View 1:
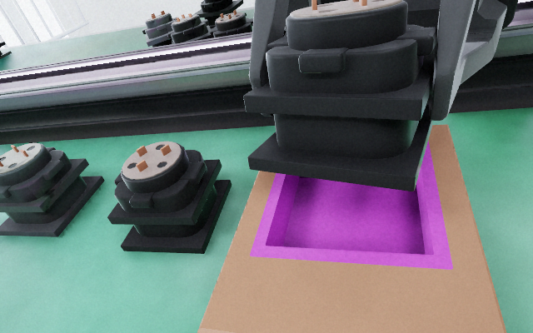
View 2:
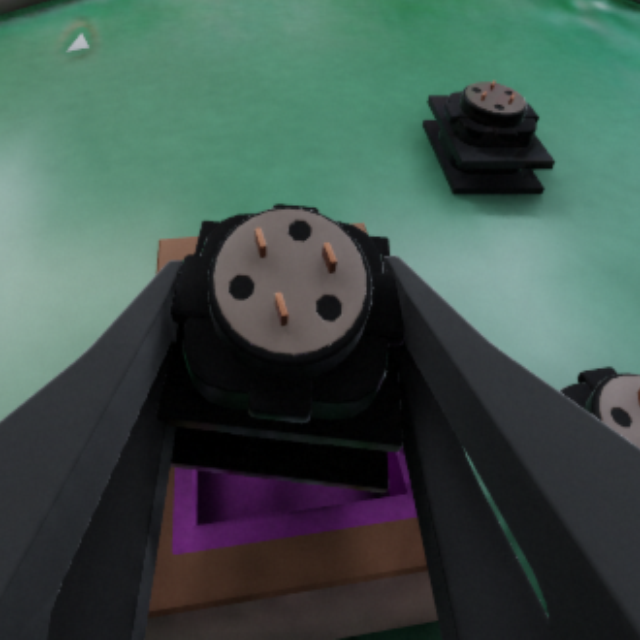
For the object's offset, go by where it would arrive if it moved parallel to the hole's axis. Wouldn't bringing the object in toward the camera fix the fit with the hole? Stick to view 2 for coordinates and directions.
No
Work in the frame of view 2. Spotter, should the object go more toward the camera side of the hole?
No
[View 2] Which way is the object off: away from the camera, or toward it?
toward
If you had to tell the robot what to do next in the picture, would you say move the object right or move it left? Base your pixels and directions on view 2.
I'd say move it right.
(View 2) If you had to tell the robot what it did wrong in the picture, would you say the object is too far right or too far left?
I'd say it's too far left.
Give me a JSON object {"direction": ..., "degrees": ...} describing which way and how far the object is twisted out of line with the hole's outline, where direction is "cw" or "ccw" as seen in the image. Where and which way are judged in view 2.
{"direction": "cw", "degrees": 12.6}
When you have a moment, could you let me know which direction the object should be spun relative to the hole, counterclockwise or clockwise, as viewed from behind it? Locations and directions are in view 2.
Counterclockwise
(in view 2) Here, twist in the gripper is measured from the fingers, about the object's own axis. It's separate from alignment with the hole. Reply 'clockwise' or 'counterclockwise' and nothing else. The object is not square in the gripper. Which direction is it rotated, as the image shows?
clockwise
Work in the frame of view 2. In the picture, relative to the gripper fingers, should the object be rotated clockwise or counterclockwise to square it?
It should be rotated counterclockwise.
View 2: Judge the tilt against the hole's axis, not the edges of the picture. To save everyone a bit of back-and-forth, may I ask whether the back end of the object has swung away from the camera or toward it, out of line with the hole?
Toward
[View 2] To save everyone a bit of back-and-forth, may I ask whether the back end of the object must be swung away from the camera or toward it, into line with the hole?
Away
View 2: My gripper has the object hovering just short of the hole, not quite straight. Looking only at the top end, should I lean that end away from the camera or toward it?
Away from the camera.
